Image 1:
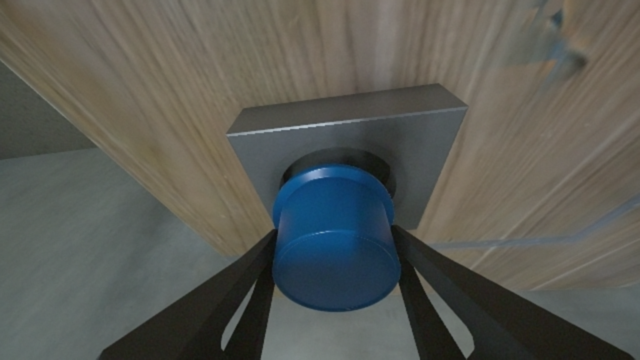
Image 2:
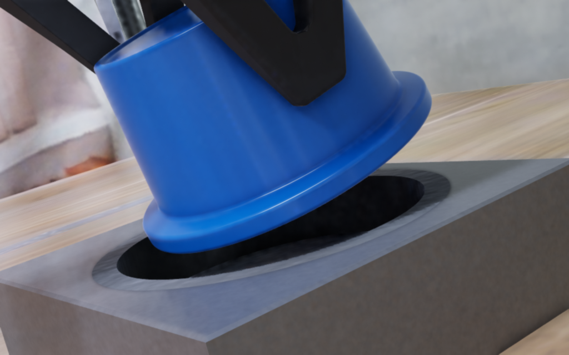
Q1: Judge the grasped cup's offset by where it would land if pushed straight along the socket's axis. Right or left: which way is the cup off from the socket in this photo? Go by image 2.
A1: It's off to the right.

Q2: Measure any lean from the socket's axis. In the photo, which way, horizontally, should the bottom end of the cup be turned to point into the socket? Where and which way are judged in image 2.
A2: Left

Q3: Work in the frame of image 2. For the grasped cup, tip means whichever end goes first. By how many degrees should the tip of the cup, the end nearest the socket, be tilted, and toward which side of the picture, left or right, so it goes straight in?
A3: 14° to the left

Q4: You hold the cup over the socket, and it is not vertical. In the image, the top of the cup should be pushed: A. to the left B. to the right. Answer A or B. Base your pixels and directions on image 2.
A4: B

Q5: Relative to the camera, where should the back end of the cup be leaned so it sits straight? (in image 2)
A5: Away from the camera

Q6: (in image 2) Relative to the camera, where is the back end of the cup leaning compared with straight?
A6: Toward the camera
